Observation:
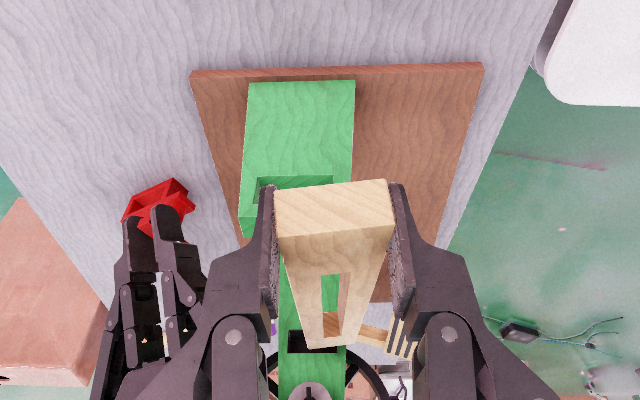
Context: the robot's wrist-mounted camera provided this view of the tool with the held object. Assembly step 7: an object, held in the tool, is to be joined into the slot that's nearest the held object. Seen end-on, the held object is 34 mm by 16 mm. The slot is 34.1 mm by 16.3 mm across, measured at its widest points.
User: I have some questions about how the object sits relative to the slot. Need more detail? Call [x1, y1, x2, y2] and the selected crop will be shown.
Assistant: [220, 180, 430, 390]
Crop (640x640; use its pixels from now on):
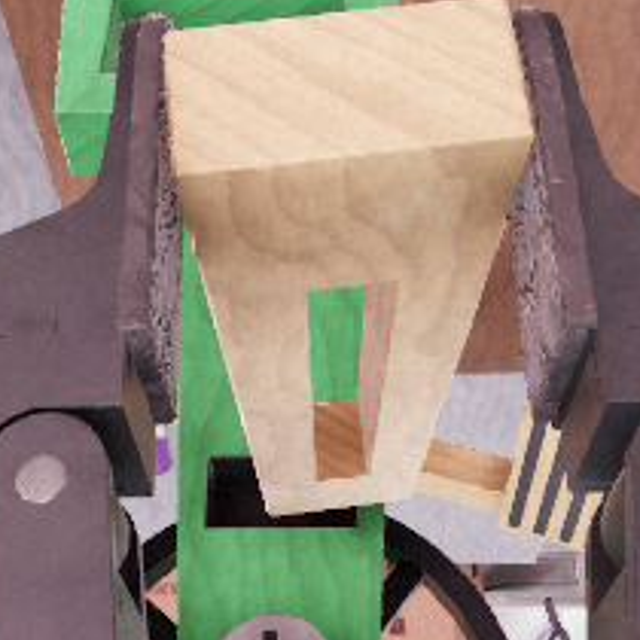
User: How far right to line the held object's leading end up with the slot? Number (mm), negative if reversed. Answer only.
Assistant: -13.7
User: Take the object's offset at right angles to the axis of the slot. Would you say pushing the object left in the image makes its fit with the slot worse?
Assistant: No
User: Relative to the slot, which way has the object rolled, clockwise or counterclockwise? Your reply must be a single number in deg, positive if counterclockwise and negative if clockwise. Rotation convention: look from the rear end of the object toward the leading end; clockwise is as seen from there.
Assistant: 6.5
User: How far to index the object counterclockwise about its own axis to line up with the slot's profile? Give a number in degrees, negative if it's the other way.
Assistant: -6.5
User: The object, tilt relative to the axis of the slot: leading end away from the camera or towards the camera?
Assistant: Away
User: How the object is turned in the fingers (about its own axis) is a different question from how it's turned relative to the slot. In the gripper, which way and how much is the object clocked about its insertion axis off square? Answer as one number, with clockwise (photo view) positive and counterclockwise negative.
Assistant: -5.9°
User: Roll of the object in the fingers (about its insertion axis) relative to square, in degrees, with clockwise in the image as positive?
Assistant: -5.9°
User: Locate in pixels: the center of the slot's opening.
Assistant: (280, 490)
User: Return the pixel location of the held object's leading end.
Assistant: (336, 472)
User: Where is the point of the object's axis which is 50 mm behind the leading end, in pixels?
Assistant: (337, 425)
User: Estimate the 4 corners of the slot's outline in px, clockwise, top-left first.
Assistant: (210, 457), (351, 456), (353, 524), (206, 526)
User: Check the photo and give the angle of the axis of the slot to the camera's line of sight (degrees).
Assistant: 23.8°
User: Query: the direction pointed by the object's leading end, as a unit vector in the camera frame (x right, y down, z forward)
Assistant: [0.02, 0.49, 0.87]
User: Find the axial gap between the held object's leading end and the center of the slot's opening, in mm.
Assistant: 6.3 mm
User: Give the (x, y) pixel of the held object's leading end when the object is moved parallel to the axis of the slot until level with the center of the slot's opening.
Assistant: (336, 484)
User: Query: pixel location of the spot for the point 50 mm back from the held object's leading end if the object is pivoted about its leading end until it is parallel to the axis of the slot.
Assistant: (332, 367)
